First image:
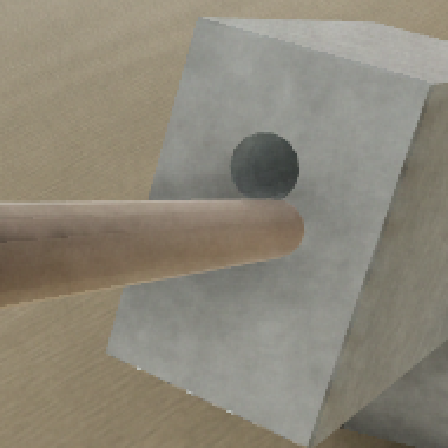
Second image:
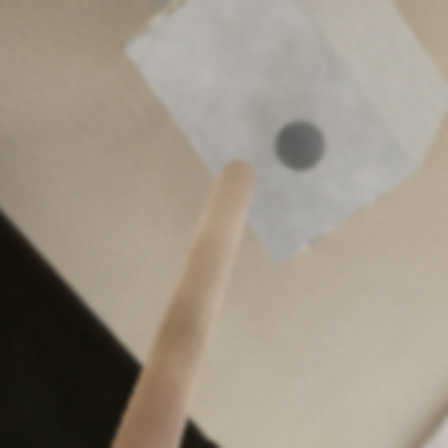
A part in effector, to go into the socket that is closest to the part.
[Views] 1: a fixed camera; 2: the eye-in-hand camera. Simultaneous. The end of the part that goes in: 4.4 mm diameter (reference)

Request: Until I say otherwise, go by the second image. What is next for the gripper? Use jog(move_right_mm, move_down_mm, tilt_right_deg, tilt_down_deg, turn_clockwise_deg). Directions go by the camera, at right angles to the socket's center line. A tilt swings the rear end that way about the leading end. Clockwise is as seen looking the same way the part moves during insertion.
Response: jog(5.2, -1.7, -4, -5, 0)
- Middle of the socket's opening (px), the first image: [264, 167]
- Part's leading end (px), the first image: [279, 228]
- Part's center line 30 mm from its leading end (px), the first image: [68, 248]
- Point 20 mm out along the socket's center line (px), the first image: [143, 196]
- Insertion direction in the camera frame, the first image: [0.59, -0.12, 0.80]
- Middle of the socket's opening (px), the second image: [299, 145]
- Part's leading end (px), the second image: [238, 175]
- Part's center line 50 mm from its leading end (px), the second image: [181, 343]
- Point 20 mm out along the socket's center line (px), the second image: [271, 186]
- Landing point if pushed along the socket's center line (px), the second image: [251, 159]
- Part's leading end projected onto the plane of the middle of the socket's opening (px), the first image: [321, 213]
